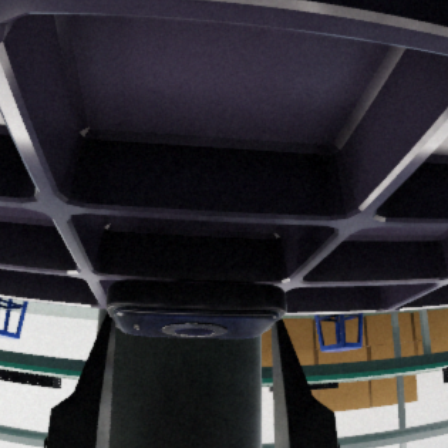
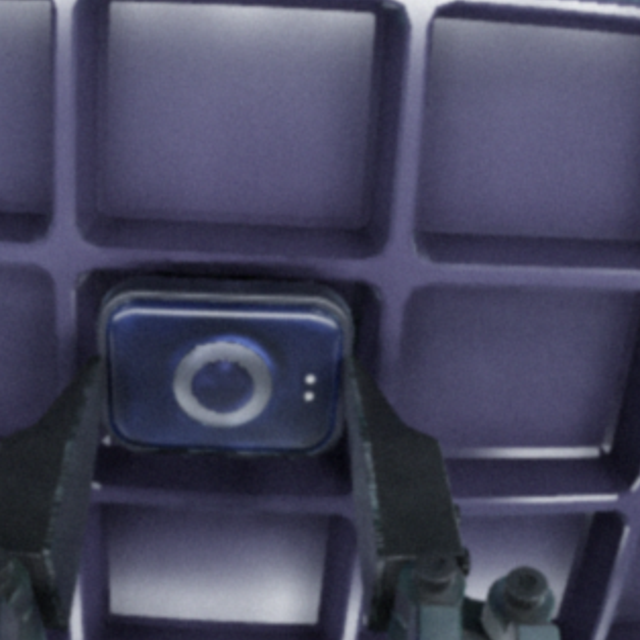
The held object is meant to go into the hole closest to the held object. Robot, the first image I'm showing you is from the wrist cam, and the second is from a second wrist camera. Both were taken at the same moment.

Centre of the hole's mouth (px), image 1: (197, 258)
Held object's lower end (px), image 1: (194, 298)
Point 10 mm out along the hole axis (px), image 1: (197, 291)
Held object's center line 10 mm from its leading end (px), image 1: (194, 330)
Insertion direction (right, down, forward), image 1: [0.01, -0.87, 0.50]
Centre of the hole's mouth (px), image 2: (224, 392)
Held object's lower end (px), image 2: (224, 361)
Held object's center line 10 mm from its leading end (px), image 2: (222, 385)
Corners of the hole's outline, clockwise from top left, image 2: (72, 266), (387, 281), (361, 501), (77, 486)
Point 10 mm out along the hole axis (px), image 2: (223, 413)
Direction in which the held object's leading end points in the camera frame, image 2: [0.03, -0.32, 0.95]
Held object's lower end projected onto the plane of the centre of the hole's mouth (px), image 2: (225, 342)
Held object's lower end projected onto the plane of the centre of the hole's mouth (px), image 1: (195, 269)
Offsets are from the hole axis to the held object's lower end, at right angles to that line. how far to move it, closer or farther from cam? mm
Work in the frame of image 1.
closer, 12.3 mm
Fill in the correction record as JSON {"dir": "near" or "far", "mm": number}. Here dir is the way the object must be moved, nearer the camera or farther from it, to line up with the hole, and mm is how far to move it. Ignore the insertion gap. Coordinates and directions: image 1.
{"dir": "near", "mm": 12.3}
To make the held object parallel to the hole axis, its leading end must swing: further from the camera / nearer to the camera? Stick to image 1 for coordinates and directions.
Nearer
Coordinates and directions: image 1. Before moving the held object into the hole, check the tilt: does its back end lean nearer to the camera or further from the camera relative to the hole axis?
Nearer
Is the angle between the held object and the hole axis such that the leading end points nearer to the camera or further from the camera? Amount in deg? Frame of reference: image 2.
4° nearer
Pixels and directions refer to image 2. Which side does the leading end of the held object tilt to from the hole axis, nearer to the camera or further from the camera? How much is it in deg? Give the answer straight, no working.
4° nearer
